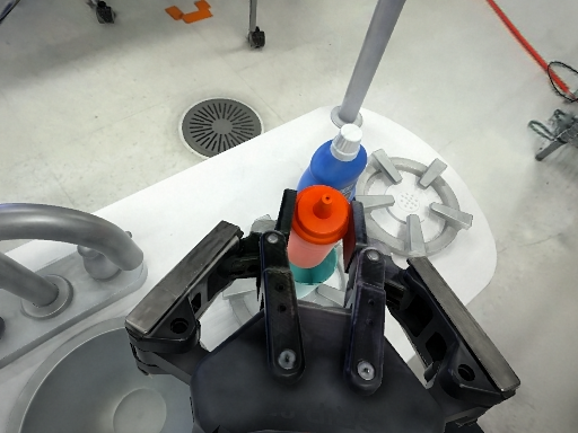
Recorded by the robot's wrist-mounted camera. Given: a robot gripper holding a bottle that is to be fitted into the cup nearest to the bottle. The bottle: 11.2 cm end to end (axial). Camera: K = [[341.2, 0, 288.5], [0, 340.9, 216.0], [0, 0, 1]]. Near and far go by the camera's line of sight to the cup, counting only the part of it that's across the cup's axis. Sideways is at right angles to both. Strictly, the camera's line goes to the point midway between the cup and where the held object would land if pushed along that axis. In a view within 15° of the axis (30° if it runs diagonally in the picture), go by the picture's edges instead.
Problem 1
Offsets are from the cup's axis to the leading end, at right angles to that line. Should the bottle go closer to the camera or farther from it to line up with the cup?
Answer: Closer
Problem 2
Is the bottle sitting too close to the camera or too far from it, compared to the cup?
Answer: Too far
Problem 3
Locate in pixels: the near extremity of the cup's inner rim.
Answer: x=295, y=280
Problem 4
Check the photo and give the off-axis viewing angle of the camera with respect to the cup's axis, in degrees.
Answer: 24
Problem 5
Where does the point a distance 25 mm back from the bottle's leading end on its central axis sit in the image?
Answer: x=308, y=239
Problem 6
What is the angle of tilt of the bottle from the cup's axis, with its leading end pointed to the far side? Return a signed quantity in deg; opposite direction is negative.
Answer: 12
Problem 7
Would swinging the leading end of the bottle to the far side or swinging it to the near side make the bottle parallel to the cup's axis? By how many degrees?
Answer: 12 deg to the near side
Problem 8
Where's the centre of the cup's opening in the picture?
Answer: x=308, y=255
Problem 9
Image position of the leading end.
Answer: x=305, y=246
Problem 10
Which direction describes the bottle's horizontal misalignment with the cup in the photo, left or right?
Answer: Left
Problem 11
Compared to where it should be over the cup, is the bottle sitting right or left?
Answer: left
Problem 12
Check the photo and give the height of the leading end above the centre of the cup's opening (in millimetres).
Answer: 7.3
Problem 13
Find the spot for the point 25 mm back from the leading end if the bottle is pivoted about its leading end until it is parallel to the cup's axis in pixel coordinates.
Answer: x=311, y=233
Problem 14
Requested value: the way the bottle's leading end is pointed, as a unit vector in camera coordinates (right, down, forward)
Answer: [-0.05, 0.30, 0.95]
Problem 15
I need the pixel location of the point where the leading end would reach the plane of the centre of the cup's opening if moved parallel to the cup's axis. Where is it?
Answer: x=303, y=250
